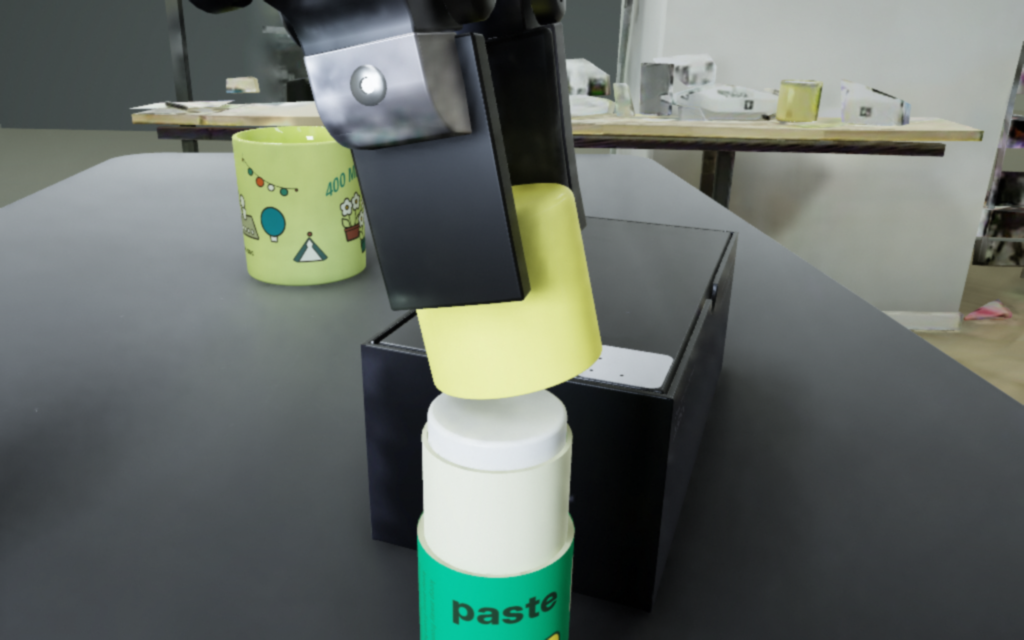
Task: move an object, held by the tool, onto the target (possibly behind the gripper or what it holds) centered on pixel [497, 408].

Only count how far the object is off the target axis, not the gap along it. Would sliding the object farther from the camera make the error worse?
Yes

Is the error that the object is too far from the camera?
Yes

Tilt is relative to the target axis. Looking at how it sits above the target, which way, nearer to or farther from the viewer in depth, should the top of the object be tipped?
Toward the viewer

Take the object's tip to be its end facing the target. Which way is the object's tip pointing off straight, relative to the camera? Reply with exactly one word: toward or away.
toward

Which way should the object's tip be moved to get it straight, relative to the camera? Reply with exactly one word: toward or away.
away

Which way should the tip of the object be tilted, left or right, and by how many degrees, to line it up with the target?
Left, 13 degrees

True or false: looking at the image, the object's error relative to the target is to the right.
True
